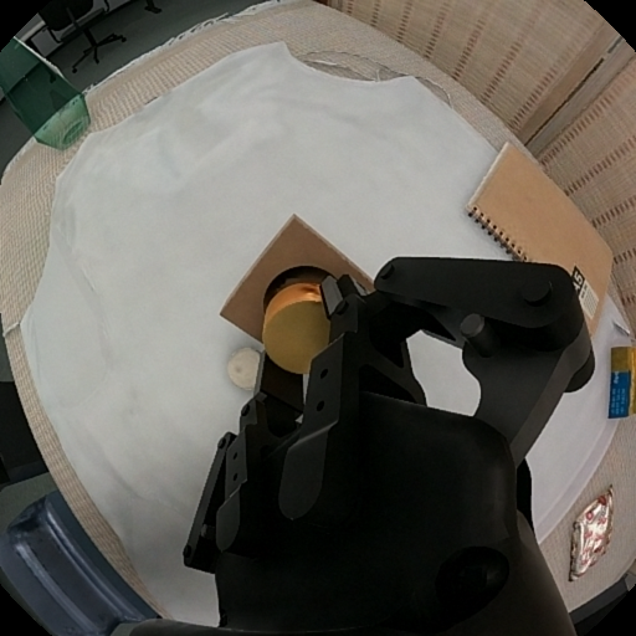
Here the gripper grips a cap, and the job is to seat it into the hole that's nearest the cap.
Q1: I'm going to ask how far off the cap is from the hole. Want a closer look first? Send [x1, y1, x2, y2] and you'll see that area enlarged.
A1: [210, 210, 400, 400]
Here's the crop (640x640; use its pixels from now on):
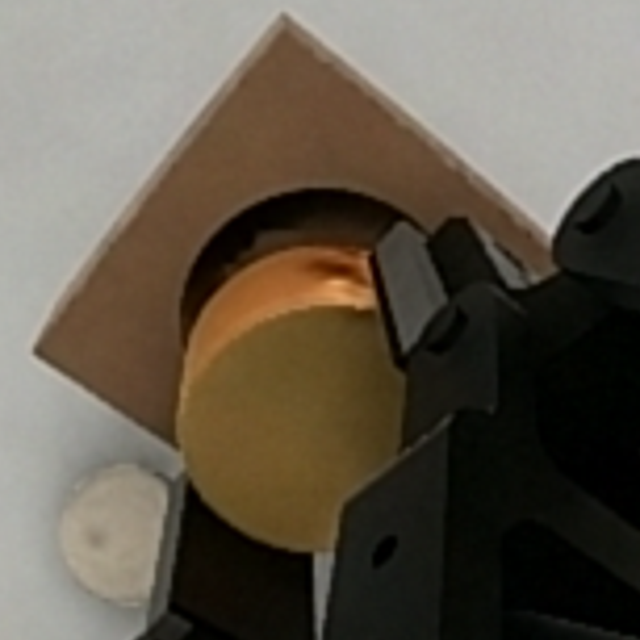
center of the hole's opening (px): [320, 323]
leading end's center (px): [322, 374]
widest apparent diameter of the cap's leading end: 272 px
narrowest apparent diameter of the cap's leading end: 242 px
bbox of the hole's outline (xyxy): [180, 188, 458, 444]
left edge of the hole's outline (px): [181, 340]
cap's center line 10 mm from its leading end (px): [325, 406]
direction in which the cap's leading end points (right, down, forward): [-0.09, -0.44, 0.89]
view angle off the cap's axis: 27 deg
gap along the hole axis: 2 mm
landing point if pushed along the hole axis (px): [321, 368]
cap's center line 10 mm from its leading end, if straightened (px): [325, 406]
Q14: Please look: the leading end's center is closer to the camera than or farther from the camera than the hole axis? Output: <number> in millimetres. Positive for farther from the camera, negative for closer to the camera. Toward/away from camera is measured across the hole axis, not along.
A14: 7
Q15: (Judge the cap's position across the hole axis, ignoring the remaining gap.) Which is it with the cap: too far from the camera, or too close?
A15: Too far from the camera, 7 mm.
